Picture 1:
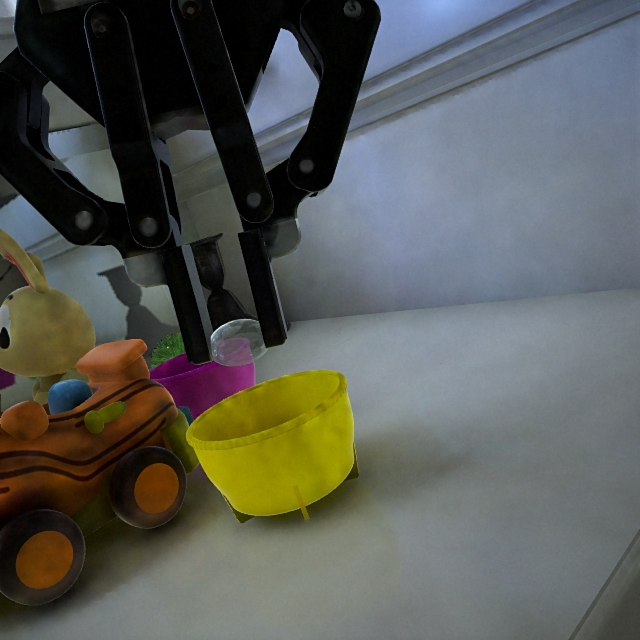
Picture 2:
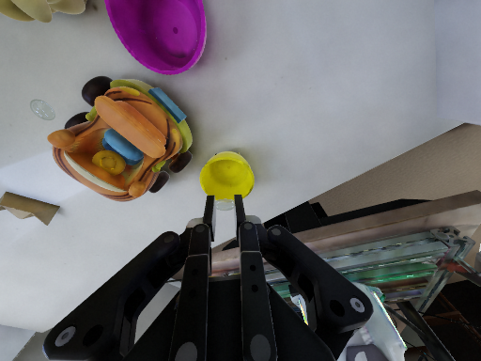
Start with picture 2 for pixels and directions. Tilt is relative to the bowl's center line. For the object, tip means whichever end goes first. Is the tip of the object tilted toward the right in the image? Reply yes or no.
no
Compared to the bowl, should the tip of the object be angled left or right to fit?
Right.
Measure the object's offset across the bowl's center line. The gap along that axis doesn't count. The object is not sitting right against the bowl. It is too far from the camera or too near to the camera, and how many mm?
Too far from the camera, by 7.5 mm.
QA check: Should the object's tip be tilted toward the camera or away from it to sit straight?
The tip should be tilted 25.5° away from the camera.
